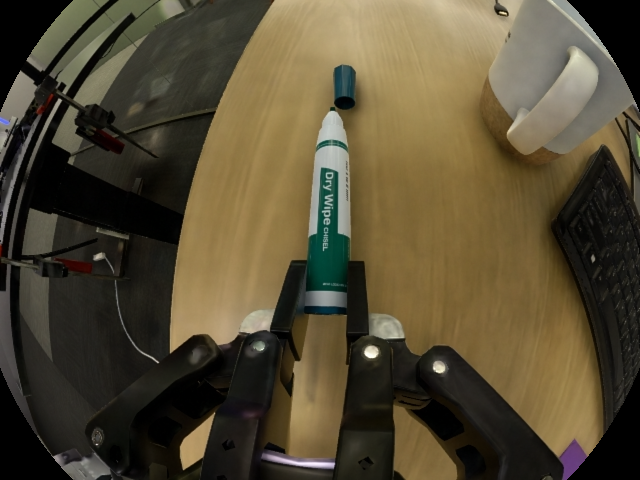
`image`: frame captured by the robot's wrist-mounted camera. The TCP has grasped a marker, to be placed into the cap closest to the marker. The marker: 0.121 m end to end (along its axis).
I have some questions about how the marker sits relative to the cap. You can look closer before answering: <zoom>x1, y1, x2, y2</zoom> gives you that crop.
<zoom>290, 60, 390, 160</zoom>
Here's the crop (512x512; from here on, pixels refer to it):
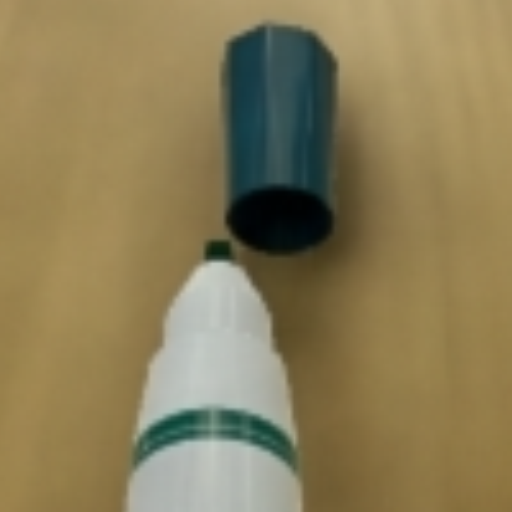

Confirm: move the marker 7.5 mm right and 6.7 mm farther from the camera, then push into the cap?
No. Swing the marker's tail end 9 degrees farther from the camera, pivoting on its leading end. Then make that move, and guide it straight in.

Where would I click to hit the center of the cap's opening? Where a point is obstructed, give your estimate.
x=279, y=221

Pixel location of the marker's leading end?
x=221, y=248

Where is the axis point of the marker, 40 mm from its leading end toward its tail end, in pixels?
x=215, y=485

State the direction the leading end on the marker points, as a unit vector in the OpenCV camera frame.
[0.05, -0.94, 0.33]

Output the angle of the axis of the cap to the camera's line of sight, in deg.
47 degrees

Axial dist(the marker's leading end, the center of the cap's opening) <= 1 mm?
no

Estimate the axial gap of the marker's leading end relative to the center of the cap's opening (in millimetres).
11.5 mm

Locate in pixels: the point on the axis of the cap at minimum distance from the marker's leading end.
x=279, y=283

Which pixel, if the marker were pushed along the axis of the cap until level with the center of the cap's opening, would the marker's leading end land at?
x=223, y=185

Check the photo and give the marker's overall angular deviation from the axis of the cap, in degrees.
9 degrees
